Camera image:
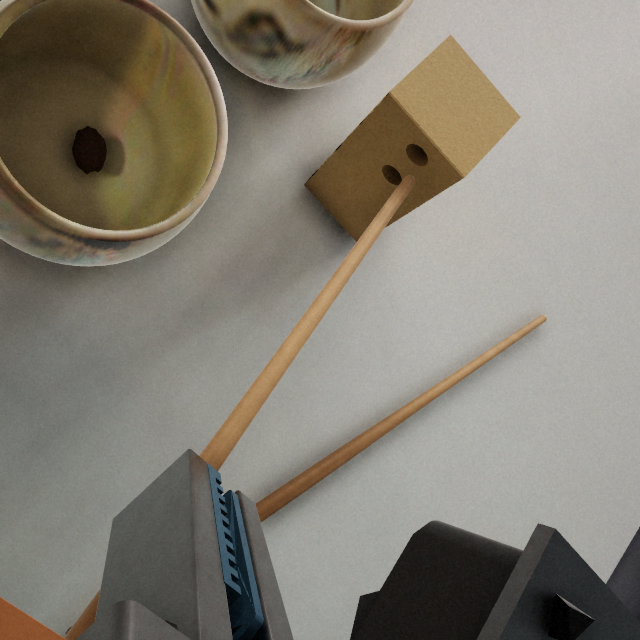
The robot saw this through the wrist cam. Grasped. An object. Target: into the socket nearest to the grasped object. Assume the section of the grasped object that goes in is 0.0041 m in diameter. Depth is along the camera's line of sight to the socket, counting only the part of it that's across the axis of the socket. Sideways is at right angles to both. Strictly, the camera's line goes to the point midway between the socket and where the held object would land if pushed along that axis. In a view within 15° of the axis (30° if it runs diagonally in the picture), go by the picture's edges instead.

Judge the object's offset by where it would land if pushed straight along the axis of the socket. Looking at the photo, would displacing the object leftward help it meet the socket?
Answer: Yes
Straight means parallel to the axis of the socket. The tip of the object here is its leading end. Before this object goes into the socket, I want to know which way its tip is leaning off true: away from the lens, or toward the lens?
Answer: Away from the lens
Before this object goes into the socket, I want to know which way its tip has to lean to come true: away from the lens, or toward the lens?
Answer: Toward the lens
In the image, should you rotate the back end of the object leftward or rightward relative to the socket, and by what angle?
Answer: Leftward, 7°
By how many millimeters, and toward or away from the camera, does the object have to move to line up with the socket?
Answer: 4.4 mm toward the camera.
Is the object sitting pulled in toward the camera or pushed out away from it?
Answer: Pushed out away from the camera, 4.4 mm.
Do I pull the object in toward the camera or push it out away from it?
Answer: Pull it in toward the camera, 4.4 mm.
